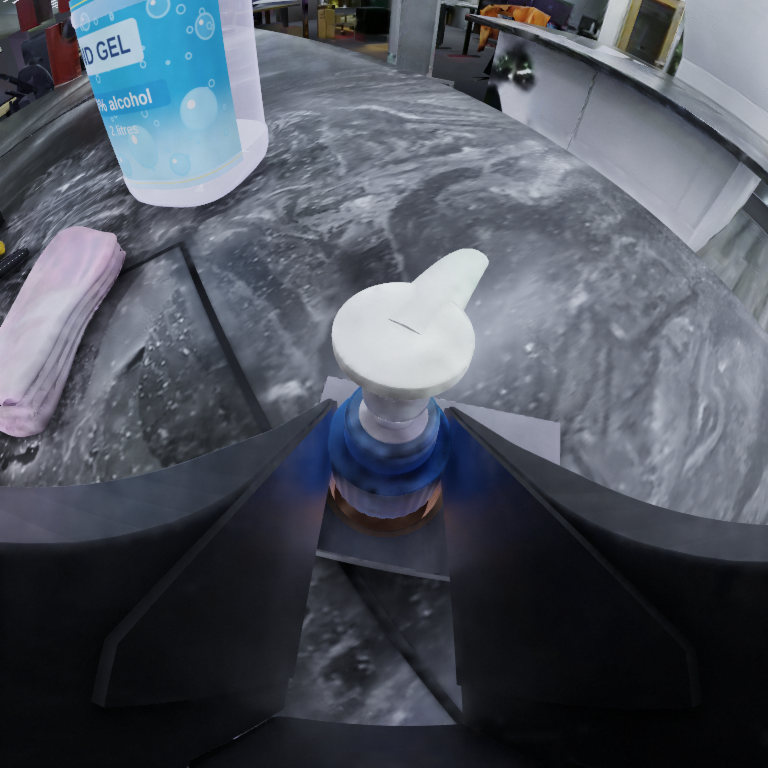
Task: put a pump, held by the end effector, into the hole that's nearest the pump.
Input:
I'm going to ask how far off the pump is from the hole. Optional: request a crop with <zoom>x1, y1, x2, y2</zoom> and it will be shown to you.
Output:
<zoom>240, 250, 550, 560</zoom>
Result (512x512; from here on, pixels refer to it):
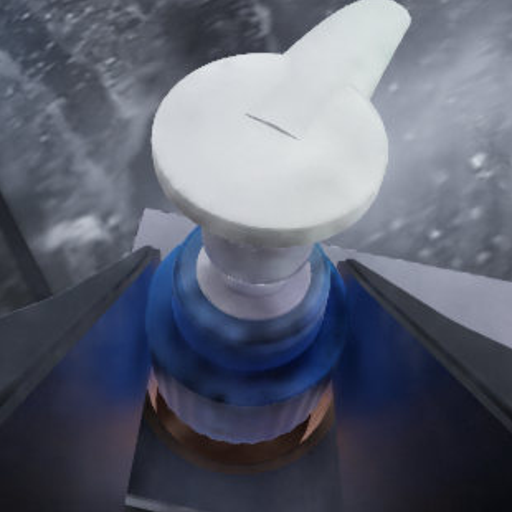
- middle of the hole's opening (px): (241, 369)
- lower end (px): (242, 360)
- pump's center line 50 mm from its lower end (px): (266, 175)
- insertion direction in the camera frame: [-0.06, 0.48, 0.87]
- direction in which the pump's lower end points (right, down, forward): [-0.04, 0.57, 0.82]
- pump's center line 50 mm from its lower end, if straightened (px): (274, 218)
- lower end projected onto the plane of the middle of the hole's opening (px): (240, 368)
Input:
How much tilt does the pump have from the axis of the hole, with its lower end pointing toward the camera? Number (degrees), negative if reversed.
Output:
6
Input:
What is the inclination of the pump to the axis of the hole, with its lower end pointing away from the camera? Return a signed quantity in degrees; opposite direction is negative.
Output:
-6
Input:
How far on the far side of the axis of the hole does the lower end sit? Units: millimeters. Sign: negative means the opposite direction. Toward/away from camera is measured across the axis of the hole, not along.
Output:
0.2
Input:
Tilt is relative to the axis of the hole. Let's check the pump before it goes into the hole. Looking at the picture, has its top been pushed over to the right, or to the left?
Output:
Left
